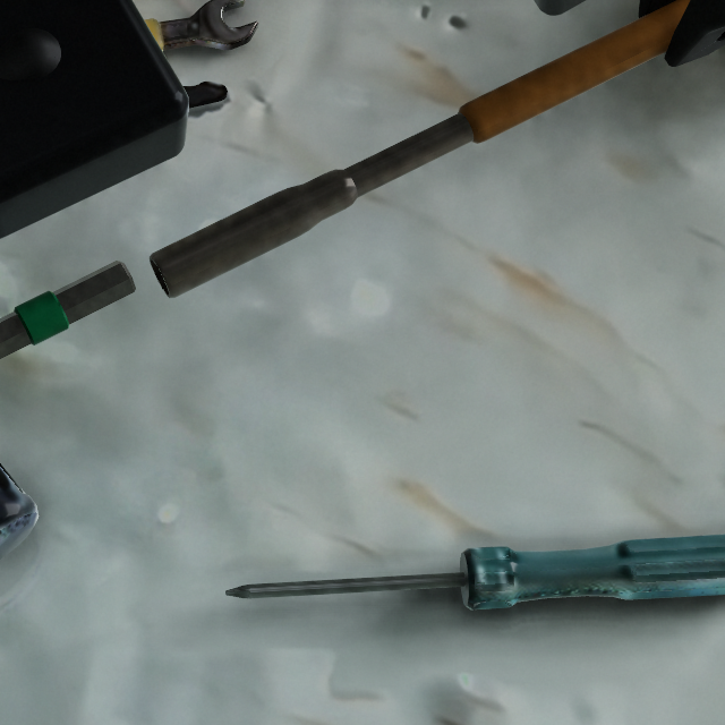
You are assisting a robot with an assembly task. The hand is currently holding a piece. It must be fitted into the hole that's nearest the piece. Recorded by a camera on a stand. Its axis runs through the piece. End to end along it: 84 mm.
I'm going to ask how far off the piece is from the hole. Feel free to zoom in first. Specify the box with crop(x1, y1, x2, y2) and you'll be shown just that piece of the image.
crop(30, 190, 210, 370)
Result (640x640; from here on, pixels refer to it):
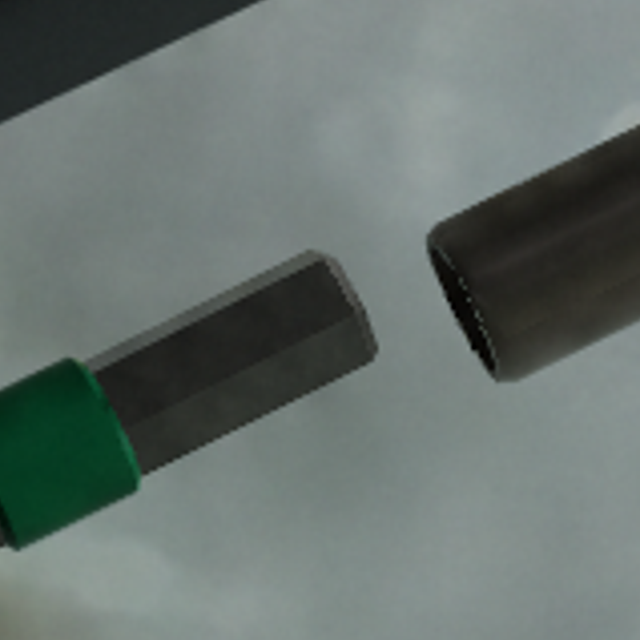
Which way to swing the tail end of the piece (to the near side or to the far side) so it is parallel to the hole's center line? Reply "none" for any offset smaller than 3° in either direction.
none
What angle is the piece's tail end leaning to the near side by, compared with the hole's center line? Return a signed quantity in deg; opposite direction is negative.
1.4
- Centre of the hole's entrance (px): (463, 309)
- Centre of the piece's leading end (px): (351, 300)
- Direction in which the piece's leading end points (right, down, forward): [0.86, -0.45, 0.23]
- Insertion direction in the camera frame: [0.87, -0.45, 0.20]
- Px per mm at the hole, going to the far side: 1.9
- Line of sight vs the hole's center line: 82.4°
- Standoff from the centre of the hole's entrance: 7.2 mm
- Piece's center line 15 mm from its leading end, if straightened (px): (154, 396)
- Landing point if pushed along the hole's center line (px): (444, 254)
